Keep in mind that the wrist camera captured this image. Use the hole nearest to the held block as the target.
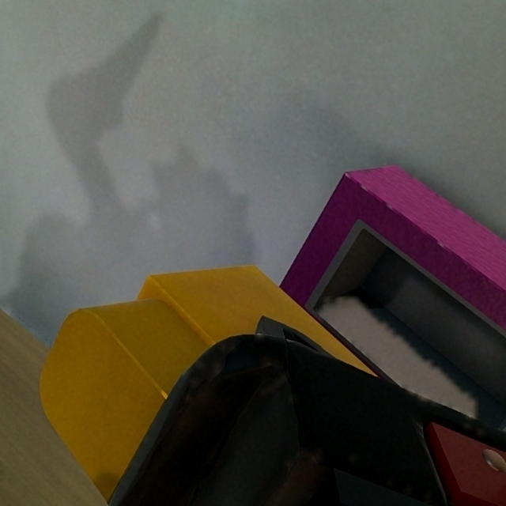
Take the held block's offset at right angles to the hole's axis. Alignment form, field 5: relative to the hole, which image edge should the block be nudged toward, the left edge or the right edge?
Right edge
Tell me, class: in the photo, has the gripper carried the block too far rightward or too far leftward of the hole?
It has carried it too far leftward.
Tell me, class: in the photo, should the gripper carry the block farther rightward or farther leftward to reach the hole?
It should carry it farther rightward.
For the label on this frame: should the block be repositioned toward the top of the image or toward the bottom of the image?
Top
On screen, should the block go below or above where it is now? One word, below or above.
above
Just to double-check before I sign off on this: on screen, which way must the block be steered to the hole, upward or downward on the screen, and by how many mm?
Upward, 3.8 mm
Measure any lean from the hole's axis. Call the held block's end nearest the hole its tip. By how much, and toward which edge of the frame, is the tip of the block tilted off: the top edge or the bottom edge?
7° toward the bottom edge
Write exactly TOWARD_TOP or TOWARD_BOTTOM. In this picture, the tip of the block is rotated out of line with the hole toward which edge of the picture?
TOWARD_BOTTOM
